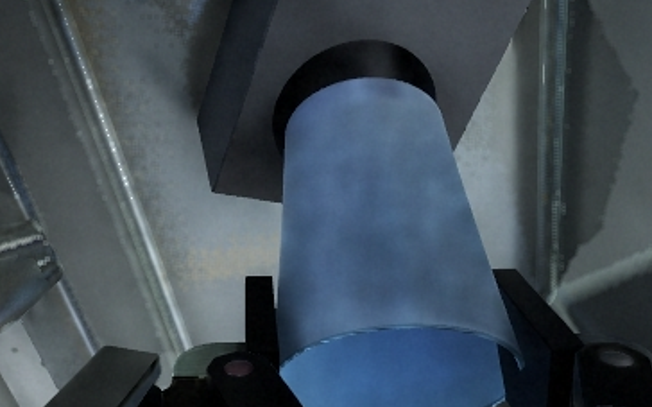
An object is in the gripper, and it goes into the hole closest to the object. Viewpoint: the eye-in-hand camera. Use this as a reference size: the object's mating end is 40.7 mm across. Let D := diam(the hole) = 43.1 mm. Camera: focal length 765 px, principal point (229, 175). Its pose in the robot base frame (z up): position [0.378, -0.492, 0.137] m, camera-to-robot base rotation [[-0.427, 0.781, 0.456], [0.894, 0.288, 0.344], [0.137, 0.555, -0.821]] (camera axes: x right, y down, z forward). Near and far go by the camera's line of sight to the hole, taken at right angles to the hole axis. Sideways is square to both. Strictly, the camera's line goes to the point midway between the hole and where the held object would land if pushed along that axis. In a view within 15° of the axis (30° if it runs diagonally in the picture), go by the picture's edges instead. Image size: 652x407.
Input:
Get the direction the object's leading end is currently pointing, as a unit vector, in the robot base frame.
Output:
[-0.33, 0.00, -0.94]
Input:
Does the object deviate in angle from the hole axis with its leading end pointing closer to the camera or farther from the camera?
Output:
closer
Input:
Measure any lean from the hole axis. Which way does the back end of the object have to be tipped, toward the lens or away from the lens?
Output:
Toward the lens
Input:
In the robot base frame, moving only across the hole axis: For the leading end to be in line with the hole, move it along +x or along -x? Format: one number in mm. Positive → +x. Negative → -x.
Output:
0
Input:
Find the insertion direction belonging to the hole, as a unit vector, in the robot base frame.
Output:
[0.00, 0.00, -1.00]
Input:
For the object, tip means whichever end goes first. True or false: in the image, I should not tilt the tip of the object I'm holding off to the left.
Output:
False
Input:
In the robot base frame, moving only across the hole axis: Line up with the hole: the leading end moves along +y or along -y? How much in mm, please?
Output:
0 mm
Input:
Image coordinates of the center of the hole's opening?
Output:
(354, 116)
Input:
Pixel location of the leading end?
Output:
(362, 130)
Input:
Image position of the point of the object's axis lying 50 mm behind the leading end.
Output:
(386, 309)
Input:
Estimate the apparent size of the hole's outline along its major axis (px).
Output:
170 px
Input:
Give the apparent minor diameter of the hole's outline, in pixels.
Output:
138 px
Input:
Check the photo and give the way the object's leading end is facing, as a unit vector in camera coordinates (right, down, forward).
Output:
[0.01, -0.78, 0.63]
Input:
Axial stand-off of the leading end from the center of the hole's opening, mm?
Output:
7 mm
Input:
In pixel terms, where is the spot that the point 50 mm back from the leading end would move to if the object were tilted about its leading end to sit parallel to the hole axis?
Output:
(434, 260)
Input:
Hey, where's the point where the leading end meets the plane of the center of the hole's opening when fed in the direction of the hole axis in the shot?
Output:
(355, 116)
